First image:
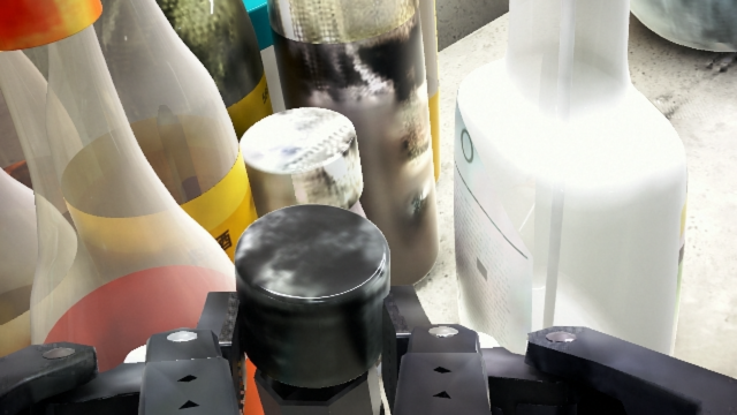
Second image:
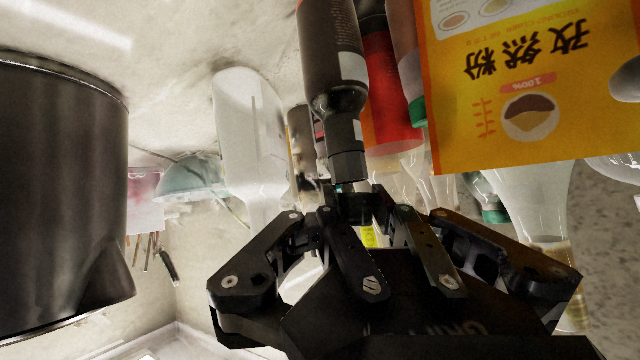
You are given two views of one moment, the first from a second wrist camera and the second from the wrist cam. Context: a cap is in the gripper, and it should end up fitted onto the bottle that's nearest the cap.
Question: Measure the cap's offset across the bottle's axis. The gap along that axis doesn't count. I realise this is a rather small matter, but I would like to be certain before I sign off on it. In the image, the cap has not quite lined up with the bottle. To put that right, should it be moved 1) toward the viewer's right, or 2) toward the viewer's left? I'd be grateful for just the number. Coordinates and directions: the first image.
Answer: 2
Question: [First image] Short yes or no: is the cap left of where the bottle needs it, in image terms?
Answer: No
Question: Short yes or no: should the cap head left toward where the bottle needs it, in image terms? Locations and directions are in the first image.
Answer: Yes
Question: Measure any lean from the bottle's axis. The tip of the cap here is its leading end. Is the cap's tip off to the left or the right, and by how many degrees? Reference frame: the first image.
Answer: The left, 7°
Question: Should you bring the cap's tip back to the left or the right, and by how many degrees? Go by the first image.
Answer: The right, 7°
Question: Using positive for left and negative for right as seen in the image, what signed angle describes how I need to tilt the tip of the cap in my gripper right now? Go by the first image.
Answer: -7°
